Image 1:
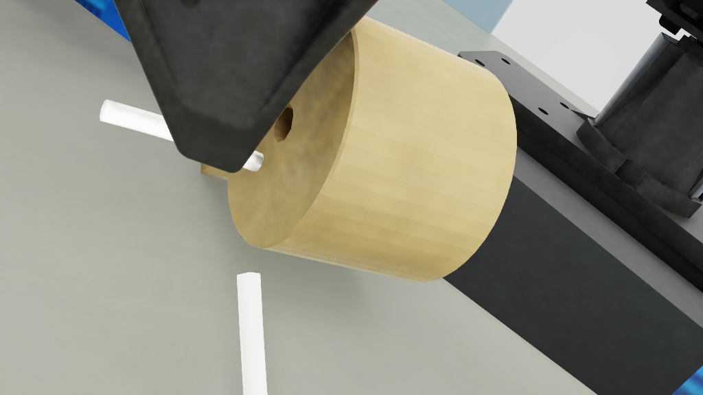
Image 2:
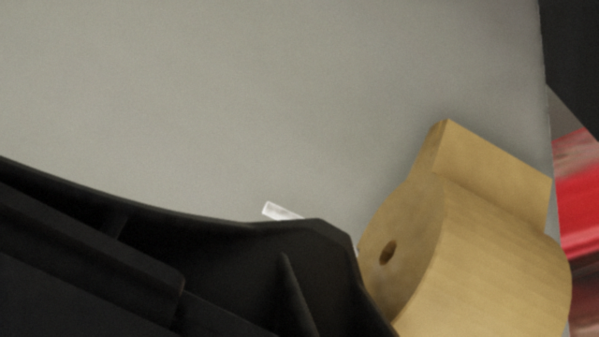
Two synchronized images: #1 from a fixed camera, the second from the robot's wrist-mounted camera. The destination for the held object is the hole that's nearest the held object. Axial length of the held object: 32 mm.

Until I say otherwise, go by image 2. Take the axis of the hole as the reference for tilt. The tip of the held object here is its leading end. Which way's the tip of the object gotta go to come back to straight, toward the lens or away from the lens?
Toward

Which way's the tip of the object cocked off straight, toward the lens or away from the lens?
Away

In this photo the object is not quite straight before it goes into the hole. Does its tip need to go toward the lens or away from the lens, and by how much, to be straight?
Toward the lens, 3°

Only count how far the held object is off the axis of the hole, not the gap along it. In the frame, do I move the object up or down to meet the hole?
up

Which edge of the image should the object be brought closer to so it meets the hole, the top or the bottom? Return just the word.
top

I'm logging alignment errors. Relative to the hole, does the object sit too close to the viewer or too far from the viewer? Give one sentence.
It sits too far from the viewer.

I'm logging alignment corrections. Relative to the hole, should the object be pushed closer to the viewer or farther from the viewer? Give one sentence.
It should be pushed closer to the viewer.

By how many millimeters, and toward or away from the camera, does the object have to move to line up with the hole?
9.6 mm toward the camera.
